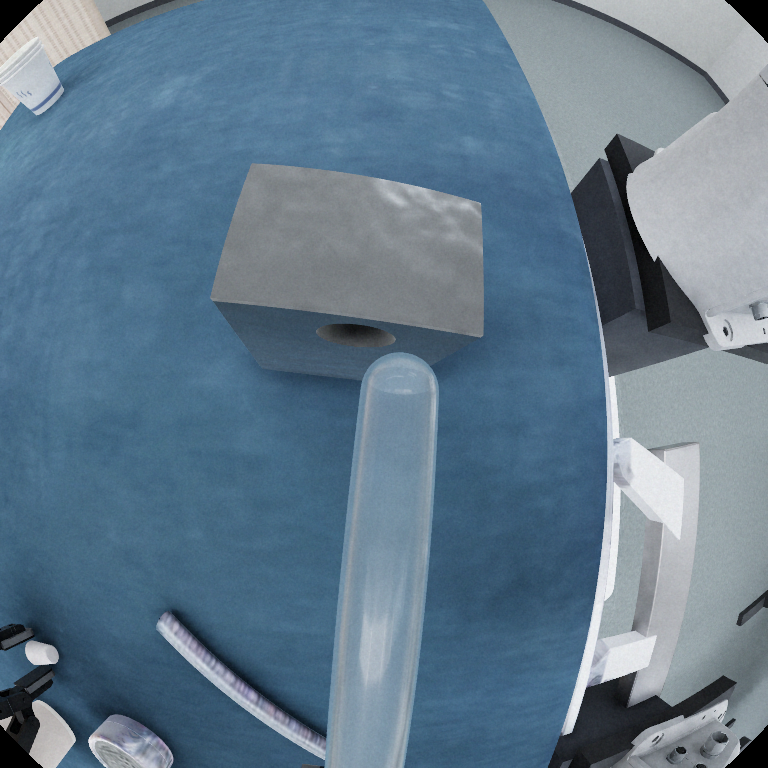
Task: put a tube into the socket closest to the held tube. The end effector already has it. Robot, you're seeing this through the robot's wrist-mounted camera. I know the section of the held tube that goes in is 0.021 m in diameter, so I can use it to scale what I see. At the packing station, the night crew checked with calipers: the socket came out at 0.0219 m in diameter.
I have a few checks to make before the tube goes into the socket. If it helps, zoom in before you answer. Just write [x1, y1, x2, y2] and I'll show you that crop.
[210, 300, 600, 690]
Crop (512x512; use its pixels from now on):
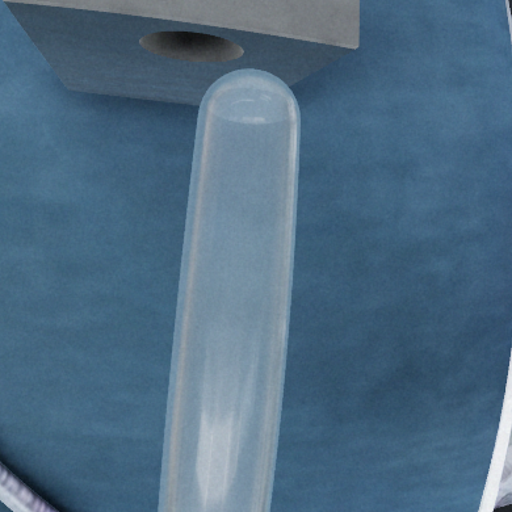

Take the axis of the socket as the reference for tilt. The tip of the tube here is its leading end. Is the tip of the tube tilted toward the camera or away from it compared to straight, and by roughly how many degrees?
Away from the camera, 13.3°

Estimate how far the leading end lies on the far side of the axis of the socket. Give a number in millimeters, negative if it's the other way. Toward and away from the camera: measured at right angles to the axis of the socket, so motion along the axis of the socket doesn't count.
3

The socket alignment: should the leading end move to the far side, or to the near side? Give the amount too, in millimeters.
3 mm to the near side

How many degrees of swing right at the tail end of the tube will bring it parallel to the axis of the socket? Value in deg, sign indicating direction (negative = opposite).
0.7

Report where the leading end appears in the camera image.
[252, 74]

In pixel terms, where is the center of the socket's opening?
[191, 48]

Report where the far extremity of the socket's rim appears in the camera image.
[193, 61]

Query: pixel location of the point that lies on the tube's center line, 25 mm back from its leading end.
[243, 189]

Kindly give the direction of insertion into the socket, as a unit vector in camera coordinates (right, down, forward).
[0.09, -0.98, 0.15]

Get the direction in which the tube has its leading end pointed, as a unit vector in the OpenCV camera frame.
[0.09, -0.92, 0.38]

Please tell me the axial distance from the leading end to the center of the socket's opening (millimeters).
4

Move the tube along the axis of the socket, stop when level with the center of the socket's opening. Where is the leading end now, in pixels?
[253, 57]

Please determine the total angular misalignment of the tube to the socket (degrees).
13.4
